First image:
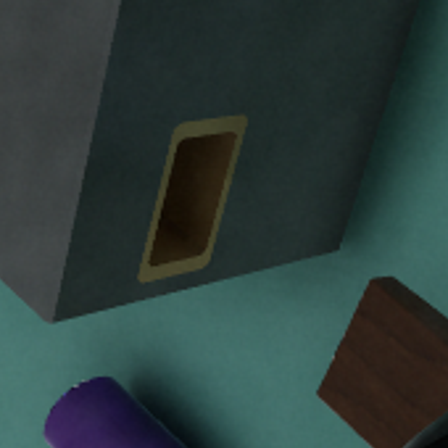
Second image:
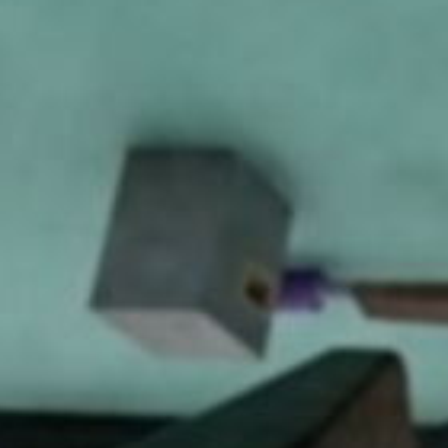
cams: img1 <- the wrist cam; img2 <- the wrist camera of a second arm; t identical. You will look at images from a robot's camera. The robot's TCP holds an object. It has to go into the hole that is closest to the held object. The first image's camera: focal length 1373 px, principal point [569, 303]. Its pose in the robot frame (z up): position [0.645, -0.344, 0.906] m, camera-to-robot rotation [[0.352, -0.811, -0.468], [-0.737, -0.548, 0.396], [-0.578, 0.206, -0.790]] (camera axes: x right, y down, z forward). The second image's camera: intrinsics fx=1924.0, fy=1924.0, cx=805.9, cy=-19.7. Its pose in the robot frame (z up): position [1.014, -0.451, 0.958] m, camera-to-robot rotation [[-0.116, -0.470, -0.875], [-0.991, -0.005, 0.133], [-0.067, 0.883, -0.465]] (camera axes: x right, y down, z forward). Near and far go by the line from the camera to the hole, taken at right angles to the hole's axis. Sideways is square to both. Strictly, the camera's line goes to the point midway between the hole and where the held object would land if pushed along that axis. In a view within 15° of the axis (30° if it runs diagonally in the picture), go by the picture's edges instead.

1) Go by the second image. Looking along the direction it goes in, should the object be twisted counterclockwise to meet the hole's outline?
Yes.
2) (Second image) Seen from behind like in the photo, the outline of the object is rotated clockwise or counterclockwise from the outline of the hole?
clockwise
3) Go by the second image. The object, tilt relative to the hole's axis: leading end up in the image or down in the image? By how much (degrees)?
0°
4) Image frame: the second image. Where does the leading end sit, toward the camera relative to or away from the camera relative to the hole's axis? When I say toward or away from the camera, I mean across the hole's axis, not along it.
toward
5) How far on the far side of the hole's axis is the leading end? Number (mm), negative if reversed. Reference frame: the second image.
-3
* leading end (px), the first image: [351, 334]
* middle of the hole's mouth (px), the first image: [192, 199]
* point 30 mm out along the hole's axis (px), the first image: [385, 358]
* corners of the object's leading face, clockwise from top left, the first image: [367, 275], [392, 272], [336, 390], [311, 395]
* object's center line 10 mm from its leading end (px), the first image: [424, 395]
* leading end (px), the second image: [358, 301]
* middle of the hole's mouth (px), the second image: [257, 290]
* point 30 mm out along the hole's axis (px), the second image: [372, 293]
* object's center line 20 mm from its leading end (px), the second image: [436, 303]
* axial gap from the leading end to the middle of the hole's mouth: 27 mm
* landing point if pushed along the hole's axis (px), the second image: [252, 298]
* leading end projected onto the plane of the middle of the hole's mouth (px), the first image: [174, 188]
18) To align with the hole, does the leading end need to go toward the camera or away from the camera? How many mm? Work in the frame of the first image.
away, 3 mm
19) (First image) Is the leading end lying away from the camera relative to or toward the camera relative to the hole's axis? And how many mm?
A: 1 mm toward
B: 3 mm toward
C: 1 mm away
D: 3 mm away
B
